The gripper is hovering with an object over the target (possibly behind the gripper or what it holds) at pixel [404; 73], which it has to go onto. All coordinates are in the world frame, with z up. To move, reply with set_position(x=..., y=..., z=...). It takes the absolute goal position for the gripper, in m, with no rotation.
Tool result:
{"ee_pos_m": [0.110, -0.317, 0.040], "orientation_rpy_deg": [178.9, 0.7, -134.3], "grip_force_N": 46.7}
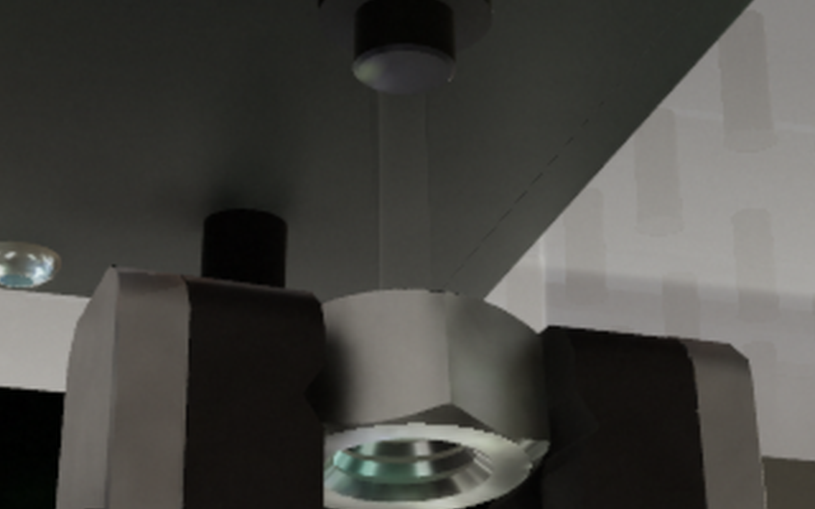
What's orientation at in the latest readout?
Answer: [178.9, 0.7, -134.3]

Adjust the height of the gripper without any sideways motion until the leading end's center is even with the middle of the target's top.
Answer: set_position(x=0.110, y=-0.317, z=0.017)

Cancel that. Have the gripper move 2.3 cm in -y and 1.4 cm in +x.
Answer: set_position(x=0.124, y=-0.340, z=0.040)
